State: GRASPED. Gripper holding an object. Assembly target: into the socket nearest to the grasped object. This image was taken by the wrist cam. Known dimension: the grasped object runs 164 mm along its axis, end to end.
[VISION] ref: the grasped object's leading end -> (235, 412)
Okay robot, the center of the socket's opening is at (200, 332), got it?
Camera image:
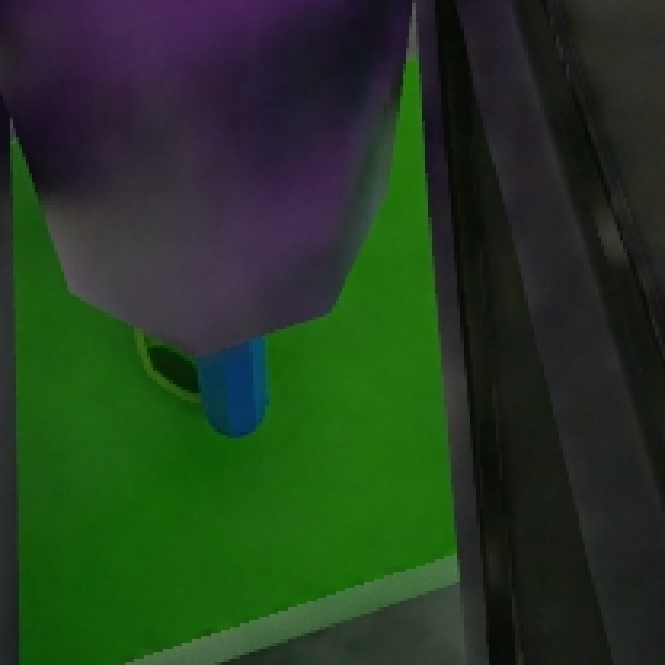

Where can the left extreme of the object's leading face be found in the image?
(207, 412)

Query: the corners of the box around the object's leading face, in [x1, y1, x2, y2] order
[207, 382, 264, 442]

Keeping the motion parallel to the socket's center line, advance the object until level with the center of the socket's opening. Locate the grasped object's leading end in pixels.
(231, 417)

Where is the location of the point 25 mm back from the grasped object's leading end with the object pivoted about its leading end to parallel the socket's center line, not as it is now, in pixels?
(314, 316)

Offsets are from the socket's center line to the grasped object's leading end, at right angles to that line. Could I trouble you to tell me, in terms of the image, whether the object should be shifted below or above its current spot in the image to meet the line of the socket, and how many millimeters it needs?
Above, 7 mm

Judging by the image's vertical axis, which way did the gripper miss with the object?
Down

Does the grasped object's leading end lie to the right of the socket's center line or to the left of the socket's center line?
Right

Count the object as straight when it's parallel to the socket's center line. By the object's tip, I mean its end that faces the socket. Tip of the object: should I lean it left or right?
Left.
